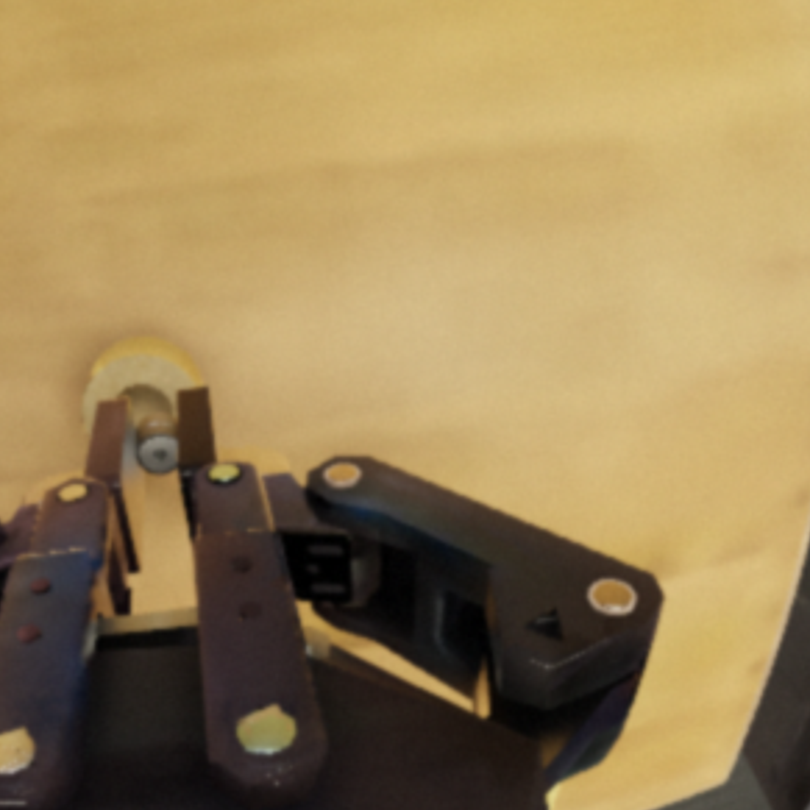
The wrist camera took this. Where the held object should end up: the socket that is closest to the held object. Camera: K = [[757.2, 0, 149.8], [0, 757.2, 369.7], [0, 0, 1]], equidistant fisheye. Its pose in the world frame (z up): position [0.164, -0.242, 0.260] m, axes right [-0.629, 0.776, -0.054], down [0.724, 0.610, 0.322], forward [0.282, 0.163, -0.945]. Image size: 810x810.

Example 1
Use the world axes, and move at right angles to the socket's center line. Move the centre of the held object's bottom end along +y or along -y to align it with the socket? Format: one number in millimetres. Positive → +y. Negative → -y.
-1.3

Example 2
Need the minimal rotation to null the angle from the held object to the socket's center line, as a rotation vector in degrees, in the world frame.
[5, -1, 0]

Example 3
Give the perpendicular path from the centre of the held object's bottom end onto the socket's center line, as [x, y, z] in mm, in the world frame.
[6.8, -1.3, 0.0]

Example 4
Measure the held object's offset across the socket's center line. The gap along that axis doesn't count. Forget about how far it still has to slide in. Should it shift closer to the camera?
No

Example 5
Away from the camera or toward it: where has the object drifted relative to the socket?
Toward it
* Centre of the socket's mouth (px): (142, 412)
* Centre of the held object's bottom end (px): (159, 432)
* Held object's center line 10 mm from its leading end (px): (160, 454)
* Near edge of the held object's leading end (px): (162, 411)
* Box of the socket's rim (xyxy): [112, 384, 172, 440]
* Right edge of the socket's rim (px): (172, 416)
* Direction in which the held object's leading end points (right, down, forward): [0.00, -0.38, 0.92]
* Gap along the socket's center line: 22.8 mm
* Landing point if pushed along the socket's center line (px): (163, 396)
